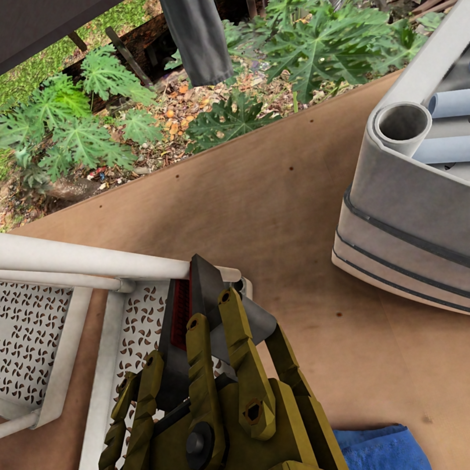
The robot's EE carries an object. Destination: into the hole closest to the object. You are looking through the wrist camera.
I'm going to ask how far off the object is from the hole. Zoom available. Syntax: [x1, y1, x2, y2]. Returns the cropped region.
[170, 230, 270, 330]
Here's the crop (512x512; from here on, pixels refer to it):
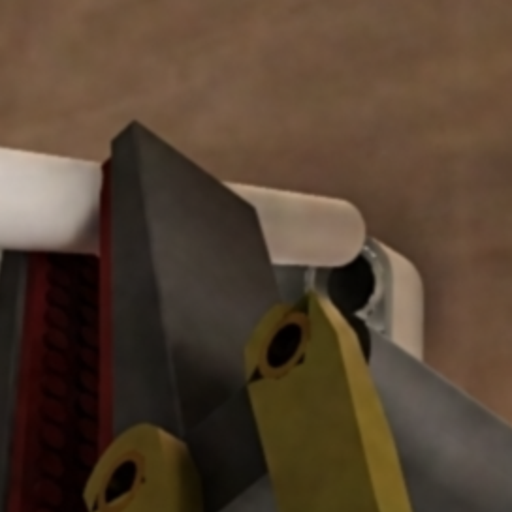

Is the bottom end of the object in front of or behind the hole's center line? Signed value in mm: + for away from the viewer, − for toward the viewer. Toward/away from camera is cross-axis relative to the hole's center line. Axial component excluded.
-0.2

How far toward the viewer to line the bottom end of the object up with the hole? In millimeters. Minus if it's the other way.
-0.2

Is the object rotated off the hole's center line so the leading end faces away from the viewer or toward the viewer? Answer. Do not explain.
toward

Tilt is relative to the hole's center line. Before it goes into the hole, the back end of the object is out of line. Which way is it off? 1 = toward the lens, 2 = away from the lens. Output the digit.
2

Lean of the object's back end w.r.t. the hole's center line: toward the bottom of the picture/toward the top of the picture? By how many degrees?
down, 6.8°

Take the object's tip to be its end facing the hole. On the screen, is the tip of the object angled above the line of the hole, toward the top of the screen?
Yes
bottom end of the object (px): [336, 232]
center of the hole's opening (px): [343, 282]
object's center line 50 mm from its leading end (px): [184, 217]
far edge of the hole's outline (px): [314, 271]
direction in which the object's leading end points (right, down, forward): [0.46, 0.19, 0.87]
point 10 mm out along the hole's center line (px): [327, 277]
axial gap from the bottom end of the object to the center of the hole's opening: 13.8 mm
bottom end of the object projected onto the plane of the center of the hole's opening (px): [357, 241]
